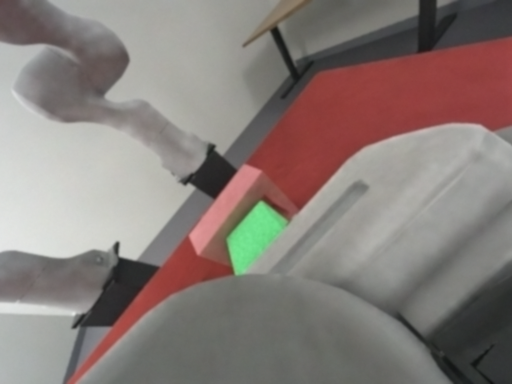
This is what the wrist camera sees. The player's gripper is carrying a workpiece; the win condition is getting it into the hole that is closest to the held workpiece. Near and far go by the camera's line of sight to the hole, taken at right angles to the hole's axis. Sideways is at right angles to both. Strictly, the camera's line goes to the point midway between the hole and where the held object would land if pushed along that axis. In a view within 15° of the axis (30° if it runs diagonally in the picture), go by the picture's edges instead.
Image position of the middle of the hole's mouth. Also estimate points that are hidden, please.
(265, 220)

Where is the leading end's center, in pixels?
(260, 231)

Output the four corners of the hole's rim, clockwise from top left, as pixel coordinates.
(267, 190), (290, 212), (264, 247), (236, 231)

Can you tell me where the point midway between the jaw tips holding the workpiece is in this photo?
(272, 251)

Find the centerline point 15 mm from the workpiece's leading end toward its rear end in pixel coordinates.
(265, 239)

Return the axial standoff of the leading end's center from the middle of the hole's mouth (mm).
10.8

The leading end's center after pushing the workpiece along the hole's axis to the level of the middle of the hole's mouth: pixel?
(255, 226)

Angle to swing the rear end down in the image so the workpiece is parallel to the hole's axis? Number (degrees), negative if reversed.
-12.0

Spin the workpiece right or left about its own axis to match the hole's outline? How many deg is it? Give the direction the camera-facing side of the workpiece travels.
1.9 degrees right

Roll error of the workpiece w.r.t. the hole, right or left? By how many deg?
1.9 degrees left

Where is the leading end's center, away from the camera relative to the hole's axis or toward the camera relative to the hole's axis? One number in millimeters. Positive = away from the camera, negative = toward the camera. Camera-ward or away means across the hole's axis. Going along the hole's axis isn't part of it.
-7.9

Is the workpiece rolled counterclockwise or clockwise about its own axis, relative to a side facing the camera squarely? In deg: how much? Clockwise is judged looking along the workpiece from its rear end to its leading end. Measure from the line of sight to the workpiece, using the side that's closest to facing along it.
21.1 degrees counterclockwise

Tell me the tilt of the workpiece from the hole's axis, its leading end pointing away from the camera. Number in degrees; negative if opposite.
9.6

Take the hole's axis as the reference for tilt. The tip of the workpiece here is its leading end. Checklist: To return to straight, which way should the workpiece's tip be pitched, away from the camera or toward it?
The tip should be pitched 9.6° toward the camera.
